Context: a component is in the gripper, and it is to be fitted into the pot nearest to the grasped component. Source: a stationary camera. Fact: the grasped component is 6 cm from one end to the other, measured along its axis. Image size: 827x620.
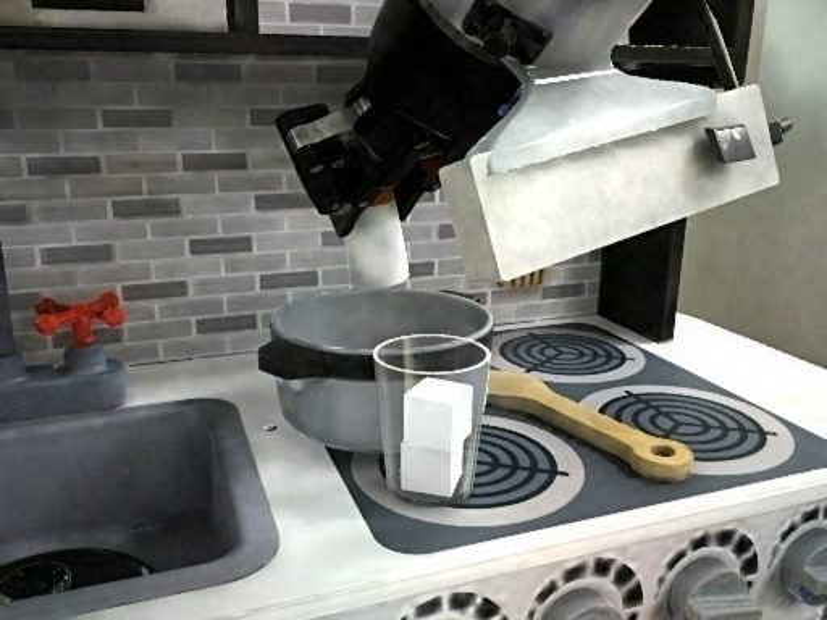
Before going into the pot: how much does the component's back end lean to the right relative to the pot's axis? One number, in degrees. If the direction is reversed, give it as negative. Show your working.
Bottom at x=379, y=280
30 mm back along its center line: x=372, y=229
If it were straight, that would be at x=379, y=227
The difference has a component of 7.0 px to the left
At about 1.8 px/mm, that's 7.0 / 1.8 = 3.9 mm
Its back end leans asin(3.9 / 30) = 7° that way, so its bottom points to the right
Final answer: -7
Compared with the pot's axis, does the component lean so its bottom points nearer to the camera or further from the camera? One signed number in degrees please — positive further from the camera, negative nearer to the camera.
4
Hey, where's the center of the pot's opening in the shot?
x=382, y=314
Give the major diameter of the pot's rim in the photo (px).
210 px
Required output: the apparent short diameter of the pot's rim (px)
60 px
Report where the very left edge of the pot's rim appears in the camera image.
x=277, y=315
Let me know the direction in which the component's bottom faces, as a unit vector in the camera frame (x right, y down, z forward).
[0.12, 0.93, 0.35]
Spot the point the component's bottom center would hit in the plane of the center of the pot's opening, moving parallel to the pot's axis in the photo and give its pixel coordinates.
x=380, y=309
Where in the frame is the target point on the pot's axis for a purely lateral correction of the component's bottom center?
x=382, y=284
